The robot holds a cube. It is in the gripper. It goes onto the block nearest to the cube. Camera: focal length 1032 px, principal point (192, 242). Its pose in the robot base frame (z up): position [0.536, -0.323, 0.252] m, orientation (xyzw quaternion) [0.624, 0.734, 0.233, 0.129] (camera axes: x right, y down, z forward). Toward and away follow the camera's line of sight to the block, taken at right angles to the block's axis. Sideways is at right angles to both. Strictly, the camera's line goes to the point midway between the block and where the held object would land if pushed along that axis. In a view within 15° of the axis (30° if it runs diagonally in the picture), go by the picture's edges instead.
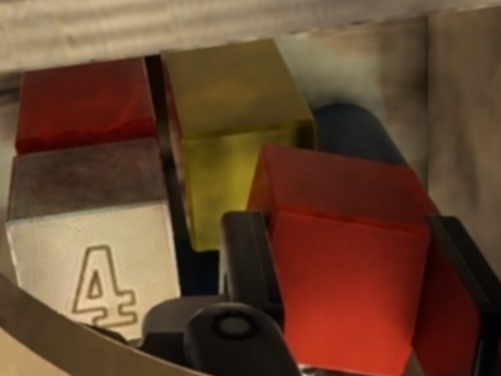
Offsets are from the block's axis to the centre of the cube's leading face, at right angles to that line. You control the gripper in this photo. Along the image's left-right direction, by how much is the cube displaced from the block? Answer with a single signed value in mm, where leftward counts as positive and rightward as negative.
-10 mm

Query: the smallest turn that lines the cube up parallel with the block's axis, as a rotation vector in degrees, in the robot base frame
[-5, 2, 0]

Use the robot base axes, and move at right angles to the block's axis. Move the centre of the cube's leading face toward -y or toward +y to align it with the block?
-y

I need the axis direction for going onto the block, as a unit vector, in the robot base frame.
[0.00, 0.00, -1.00]

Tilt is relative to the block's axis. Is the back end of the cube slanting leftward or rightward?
It slants leftward.

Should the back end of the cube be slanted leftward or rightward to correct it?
It should be slanted rightward.

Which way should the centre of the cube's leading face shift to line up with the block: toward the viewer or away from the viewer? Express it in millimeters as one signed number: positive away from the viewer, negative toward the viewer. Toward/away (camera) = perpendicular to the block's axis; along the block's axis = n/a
2

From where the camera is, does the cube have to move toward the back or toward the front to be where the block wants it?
back

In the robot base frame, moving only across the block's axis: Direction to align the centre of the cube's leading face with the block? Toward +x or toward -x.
+x

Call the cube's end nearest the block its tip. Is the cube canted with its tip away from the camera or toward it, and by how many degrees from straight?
Tip away from the camera, 4°

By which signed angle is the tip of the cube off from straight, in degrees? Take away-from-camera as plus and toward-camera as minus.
+4°

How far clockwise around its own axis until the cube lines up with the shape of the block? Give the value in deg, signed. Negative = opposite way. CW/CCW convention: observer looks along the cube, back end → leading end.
-16

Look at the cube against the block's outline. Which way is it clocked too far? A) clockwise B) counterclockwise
A

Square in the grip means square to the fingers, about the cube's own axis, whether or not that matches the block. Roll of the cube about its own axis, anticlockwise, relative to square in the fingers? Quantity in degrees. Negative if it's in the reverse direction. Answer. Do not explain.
-9
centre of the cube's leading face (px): (319, 223)
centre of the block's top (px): (253, 189)
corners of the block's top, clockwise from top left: (180, 136), (318, 119), (321, 238), (192, 255)
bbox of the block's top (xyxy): [180, 119, 321, 255]
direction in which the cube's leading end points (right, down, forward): [-0.02, -0.46, 0.89]
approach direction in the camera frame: [-0.10, -0.50, 0.86]

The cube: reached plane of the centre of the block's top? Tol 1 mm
no
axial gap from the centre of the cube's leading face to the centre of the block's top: 25 mm
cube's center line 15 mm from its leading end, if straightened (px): (337, 265)
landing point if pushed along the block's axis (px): (294, 163)
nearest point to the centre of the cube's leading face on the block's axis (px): (274, 252)
